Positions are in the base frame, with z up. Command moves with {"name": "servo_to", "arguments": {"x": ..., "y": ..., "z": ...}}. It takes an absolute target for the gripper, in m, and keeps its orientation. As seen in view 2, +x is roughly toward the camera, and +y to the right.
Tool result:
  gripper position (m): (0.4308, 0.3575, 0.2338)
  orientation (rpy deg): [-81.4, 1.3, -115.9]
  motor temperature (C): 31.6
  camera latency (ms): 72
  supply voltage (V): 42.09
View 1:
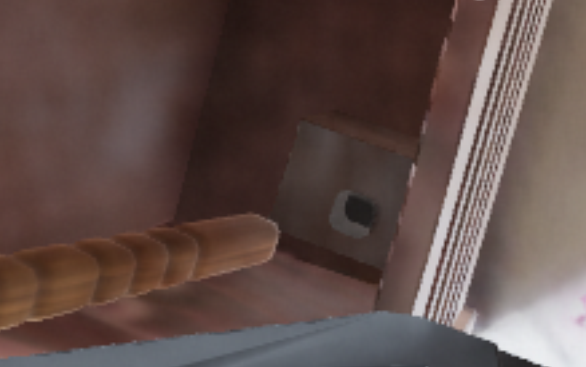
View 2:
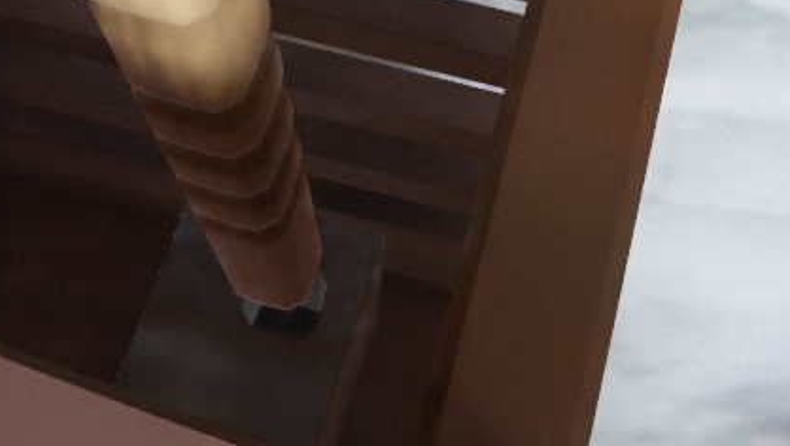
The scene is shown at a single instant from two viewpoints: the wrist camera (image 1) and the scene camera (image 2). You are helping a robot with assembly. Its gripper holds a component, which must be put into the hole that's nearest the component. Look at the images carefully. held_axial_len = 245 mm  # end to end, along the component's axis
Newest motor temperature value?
31.6 C
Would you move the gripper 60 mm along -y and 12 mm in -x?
{"name": "servo_to", "arguments": {"x": 0.4188, "y": 0.2975, "z": 0.2338}}
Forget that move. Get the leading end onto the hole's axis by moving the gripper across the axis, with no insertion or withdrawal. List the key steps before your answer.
Now at (0.4308, 0.3575, 0.2338)
Move by (-0.0086, 0.0015, 0.0000)
x: 0.4308 - 0.0086 = 0.4222
y: 0.3575 + 0.0015 = 0.3590
z: 0.2338 + 0.0000 = 0.2338
=> {"name": "servo_to", "arguments": {"x": 0.4222, "y": 0.3590, "z": 0.2338}}
